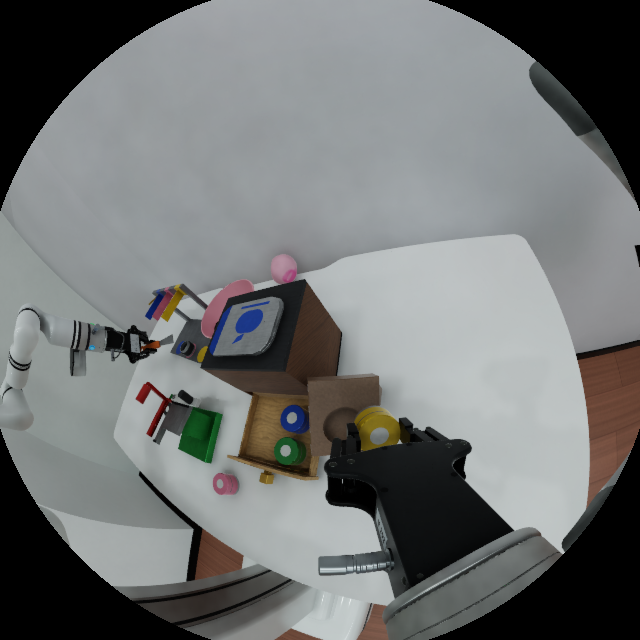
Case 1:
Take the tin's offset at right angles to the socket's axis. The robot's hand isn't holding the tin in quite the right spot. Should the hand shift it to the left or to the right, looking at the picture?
It should shift it to the left.

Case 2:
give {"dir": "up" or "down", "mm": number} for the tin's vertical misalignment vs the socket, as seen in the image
{"dir": "up", "mm": 12.4}

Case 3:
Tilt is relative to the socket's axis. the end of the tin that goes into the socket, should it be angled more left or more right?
left
